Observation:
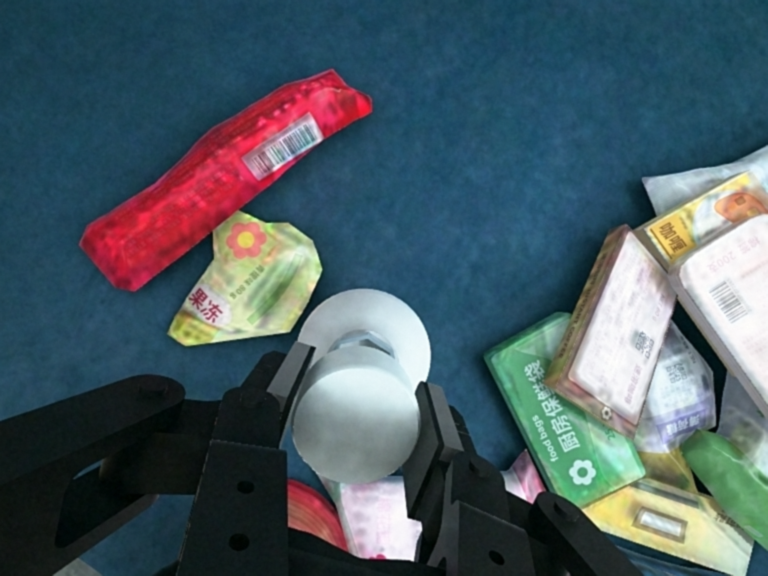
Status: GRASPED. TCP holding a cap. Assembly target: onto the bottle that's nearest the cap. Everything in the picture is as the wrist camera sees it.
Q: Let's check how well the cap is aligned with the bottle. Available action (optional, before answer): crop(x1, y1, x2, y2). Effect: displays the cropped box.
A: crop(280, 250, 510, 480)
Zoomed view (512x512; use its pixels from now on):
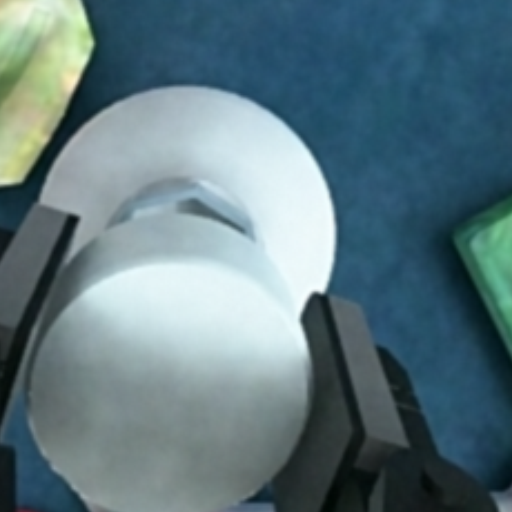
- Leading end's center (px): [171, 335]
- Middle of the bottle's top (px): [180, 275]
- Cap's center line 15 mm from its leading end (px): [169, 387]
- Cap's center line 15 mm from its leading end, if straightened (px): [166, 365]
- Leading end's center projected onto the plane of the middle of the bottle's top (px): [177, 291]
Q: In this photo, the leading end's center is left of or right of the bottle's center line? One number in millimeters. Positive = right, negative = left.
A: -0.6
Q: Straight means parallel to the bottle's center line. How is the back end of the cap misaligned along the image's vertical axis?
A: Tilted down
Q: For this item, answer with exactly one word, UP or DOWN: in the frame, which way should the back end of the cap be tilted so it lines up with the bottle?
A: UP
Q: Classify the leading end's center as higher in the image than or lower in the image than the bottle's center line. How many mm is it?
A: Lower, 2.8 mm
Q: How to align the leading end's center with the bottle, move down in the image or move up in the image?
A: Up
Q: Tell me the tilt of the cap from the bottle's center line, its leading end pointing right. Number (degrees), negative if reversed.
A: -1
